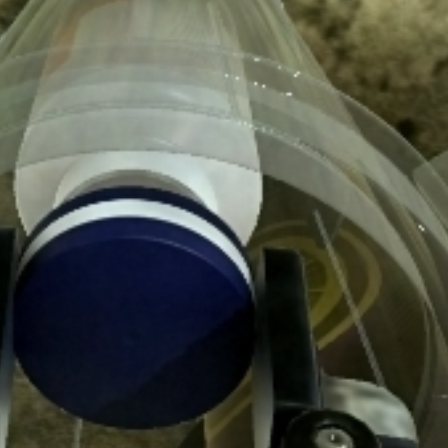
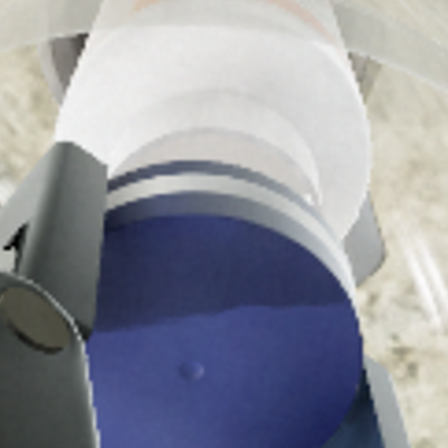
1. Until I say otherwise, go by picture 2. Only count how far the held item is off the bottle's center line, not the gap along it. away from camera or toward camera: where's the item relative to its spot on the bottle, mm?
away from camera, 1.5 mm
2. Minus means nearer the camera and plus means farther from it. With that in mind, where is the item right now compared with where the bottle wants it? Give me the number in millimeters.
+1.5 mm
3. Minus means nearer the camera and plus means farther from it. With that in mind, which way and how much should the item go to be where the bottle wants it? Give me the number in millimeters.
-1.5 mm
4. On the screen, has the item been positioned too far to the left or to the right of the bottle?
It has been positioned too far to the left.
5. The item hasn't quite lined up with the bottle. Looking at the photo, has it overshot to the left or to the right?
It has overshot to the left.
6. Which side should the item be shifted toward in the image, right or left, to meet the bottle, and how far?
Right, 1.7 mm
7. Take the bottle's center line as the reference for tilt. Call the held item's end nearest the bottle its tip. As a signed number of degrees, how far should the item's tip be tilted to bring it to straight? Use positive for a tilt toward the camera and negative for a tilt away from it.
+4°
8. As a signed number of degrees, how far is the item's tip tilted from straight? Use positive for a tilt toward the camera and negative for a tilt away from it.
-4°
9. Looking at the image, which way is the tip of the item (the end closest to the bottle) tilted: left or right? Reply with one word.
left
